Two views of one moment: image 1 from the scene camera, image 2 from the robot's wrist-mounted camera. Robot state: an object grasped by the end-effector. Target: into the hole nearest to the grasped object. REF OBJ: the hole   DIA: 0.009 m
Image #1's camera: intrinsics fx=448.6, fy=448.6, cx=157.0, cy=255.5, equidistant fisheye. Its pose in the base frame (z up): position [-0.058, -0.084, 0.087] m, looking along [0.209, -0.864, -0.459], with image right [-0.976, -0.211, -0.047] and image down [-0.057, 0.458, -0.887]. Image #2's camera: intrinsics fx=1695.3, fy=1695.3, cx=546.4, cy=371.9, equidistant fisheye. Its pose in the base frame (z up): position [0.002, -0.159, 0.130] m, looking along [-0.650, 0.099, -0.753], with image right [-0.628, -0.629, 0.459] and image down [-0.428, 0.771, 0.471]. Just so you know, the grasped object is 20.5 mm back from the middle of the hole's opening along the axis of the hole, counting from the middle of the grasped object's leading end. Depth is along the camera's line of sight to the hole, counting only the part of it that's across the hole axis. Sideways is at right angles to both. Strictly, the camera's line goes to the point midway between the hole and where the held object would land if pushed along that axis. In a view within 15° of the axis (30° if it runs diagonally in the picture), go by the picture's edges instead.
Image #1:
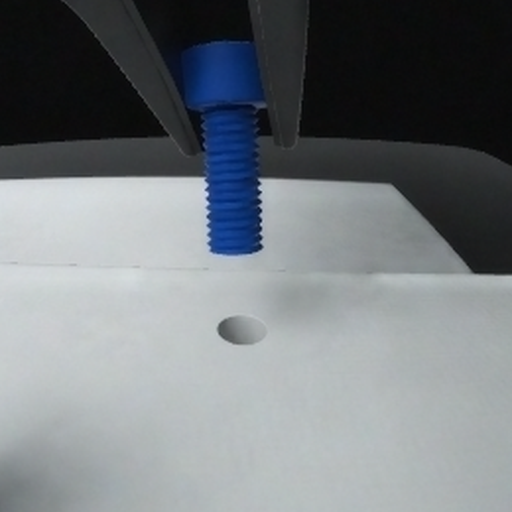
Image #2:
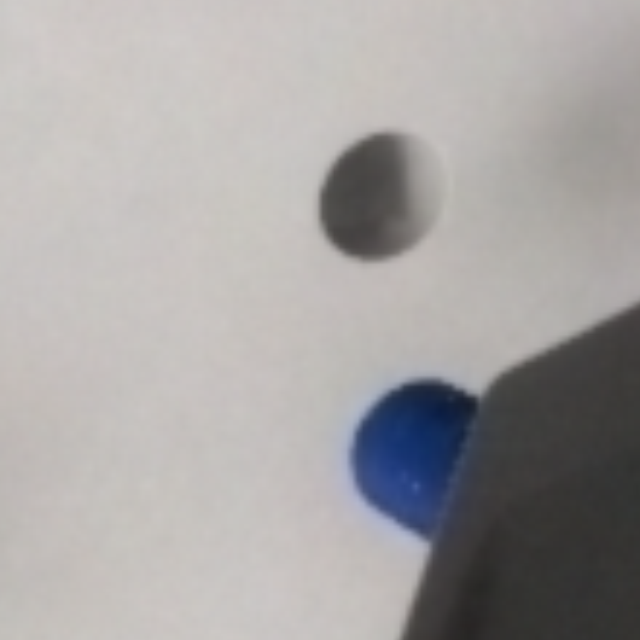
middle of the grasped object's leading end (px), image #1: (235, 249)
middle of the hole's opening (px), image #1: (242, 328)
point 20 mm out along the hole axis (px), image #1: (248, 228)
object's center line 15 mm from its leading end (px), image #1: (231, 144)
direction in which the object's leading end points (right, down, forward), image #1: [0.06, 0.97, 0.22]
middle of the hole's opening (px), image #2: (386, 197)
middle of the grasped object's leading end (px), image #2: (412, 446)
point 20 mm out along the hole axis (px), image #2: (523, 336)
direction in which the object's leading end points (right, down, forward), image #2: [-0.55, -0.24, 0.80]
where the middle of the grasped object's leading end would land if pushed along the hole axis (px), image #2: (287, 287)
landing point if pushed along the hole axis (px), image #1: (229, 358)
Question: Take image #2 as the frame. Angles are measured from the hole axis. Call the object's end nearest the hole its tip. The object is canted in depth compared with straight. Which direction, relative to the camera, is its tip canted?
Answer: Away from the camera
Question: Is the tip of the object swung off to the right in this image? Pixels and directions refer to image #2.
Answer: No.
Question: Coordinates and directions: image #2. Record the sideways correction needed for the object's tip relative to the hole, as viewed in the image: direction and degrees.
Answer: Right, 13°
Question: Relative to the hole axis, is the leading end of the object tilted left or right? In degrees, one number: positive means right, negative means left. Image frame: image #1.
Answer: 4
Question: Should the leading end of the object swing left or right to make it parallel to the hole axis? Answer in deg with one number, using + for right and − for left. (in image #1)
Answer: -4
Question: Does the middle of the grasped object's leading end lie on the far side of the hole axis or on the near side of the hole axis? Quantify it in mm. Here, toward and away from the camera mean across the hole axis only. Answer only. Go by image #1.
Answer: 8.5 mm to the near side
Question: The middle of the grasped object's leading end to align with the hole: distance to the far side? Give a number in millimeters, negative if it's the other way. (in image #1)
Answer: 8.5
